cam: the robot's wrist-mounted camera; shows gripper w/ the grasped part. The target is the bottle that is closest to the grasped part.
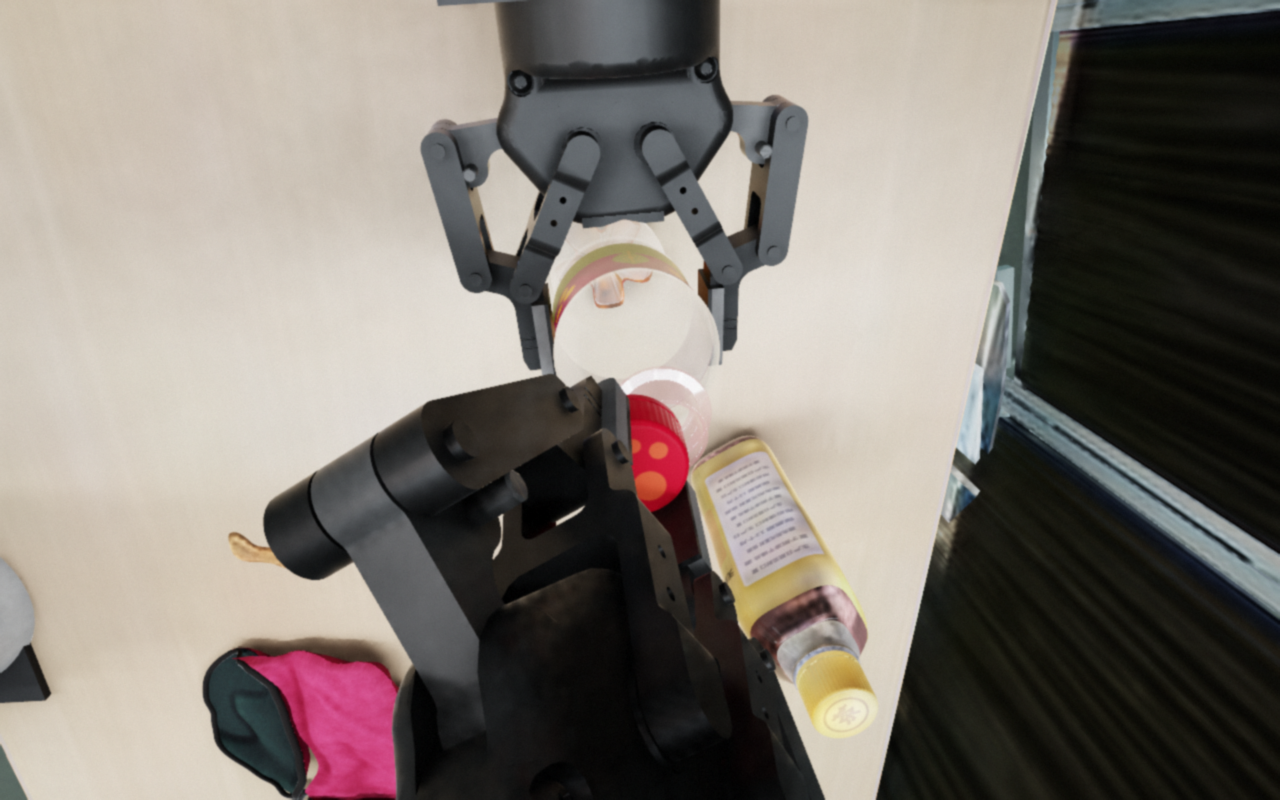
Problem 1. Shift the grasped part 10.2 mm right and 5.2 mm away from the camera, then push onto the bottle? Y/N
Yes. It's already straight, so go ahead.
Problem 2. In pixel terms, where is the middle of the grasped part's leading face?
(630, 442)
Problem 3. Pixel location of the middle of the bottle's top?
(666, 438)
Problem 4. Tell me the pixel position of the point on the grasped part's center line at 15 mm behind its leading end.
(634, 468)
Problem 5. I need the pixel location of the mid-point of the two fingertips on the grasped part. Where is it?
(622, 462)
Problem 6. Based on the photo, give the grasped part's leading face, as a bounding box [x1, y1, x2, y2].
[577, 393, 682, 487]
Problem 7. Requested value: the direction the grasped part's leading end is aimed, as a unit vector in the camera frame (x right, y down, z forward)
[-0.08, -0.41, 0.91]
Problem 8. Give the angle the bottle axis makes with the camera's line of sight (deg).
28.4 degrees
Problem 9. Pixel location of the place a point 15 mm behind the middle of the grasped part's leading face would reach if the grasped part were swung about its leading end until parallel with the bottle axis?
(636, 468)
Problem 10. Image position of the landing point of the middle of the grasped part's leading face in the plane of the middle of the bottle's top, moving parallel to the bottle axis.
(628, 432)
